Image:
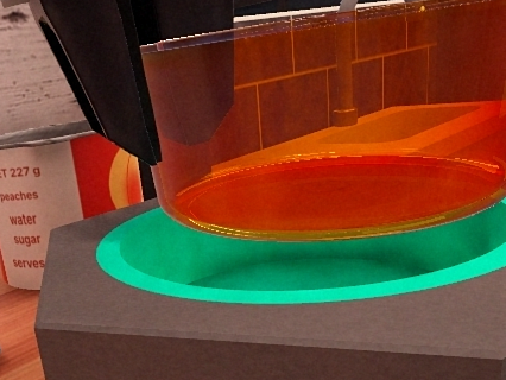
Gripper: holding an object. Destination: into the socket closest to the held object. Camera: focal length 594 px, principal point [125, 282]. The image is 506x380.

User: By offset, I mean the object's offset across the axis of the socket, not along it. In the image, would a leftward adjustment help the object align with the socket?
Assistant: Yes

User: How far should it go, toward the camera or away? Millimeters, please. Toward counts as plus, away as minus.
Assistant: +10.9 mm

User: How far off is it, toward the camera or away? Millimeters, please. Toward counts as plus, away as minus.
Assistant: -10.9 mm

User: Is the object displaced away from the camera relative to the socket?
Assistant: Yes
